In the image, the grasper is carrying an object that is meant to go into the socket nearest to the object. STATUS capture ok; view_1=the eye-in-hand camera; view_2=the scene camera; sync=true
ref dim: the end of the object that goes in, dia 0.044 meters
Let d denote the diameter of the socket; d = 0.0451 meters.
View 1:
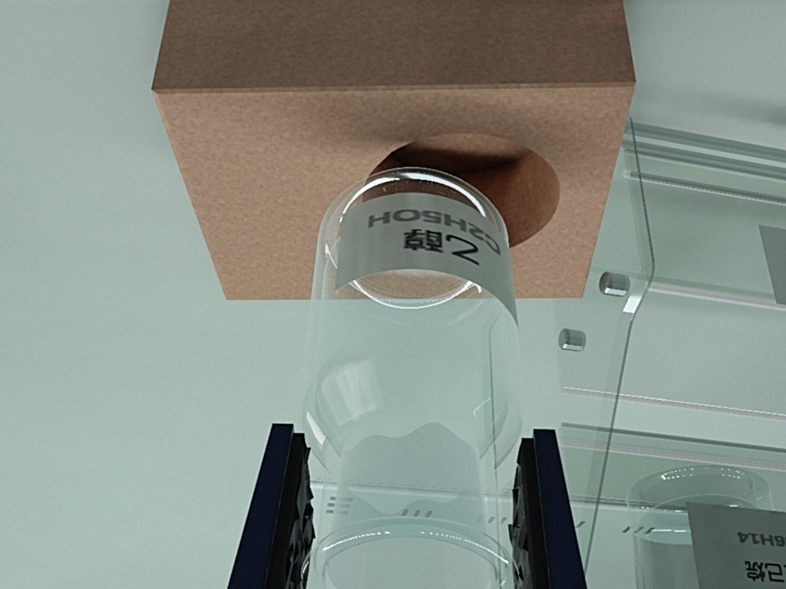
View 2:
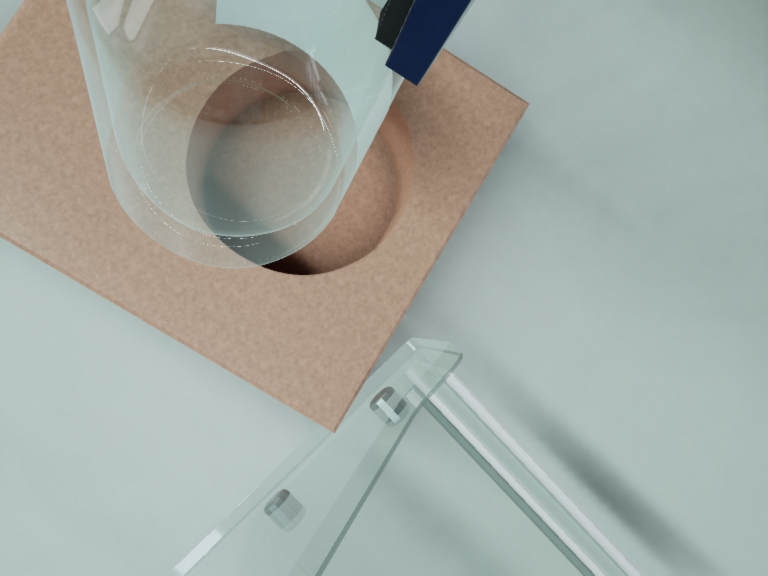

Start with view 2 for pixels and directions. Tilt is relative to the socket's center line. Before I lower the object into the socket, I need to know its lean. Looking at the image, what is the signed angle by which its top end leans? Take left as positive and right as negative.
-8°
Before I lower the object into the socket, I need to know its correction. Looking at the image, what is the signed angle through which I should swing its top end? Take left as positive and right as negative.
8°
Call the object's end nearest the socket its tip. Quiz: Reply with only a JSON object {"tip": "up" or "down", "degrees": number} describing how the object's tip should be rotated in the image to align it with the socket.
{"tip": "up", "degrees": 12}
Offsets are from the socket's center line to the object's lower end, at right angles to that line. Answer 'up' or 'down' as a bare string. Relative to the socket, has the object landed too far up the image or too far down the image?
down
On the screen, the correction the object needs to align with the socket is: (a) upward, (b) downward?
(a) upward
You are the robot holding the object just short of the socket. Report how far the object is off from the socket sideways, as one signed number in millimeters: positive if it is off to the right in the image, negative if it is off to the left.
-13.5 mm
